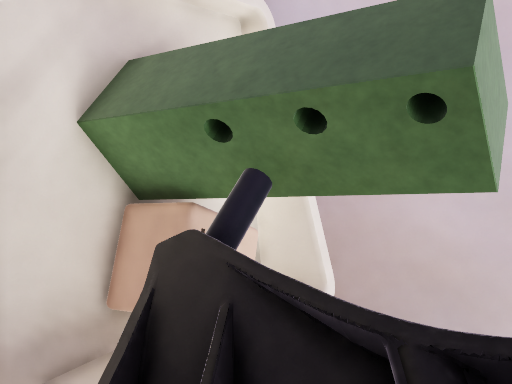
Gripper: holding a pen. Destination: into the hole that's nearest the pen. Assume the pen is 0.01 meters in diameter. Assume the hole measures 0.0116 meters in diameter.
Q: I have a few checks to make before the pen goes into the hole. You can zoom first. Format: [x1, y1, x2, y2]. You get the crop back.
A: [150, 20, 380, 250]
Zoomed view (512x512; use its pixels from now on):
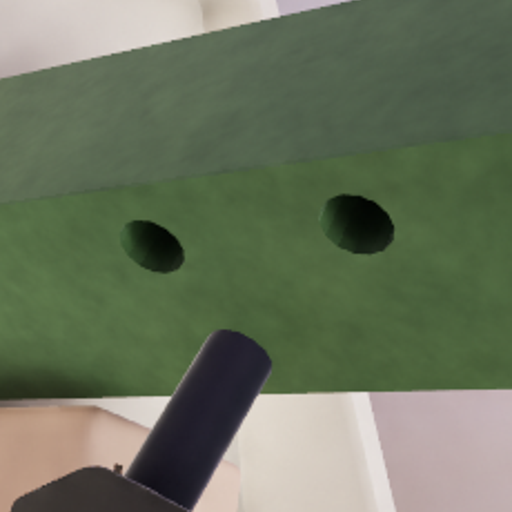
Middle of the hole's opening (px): [356, 225]
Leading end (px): [239, 354]
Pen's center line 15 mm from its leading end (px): [190, 438]
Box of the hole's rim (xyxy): [319, 194, 394, 254]
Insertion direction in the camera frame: [0.35, -0.73, 0.58]
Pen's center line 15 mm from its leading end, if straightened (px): [199, 437]
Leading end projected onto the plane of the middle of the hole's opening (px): [301, 227]
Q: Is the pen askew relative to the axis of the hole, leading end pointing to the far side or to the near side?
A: Near side
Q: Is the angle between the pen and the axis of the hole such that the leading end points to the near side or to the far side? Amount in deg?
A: 5° to the near side
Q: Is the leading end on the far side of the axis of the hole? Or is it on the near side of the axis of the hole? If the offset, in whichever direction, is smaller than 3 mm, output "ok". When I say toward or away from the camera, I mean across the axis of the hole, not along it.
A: Far side
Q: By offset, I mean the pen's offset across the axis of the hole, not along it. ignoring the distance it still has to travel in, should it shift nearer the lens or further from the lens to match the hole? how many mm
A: nearer the lens, 5.2 mm
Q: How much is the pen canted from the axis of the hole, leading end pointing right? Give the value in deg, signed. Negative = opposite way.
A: 4
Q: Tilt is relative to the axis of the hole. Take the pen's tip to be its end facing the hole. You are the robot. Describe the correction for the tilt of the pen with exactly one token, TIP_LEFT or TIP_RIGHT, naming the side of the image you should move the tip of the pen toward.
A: TIP_LEFT
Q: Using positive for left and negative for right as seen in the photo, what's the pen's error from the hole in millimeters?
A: +7.2 mm
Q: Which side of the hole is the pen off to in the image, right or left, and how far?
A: Left, 7.2 mm
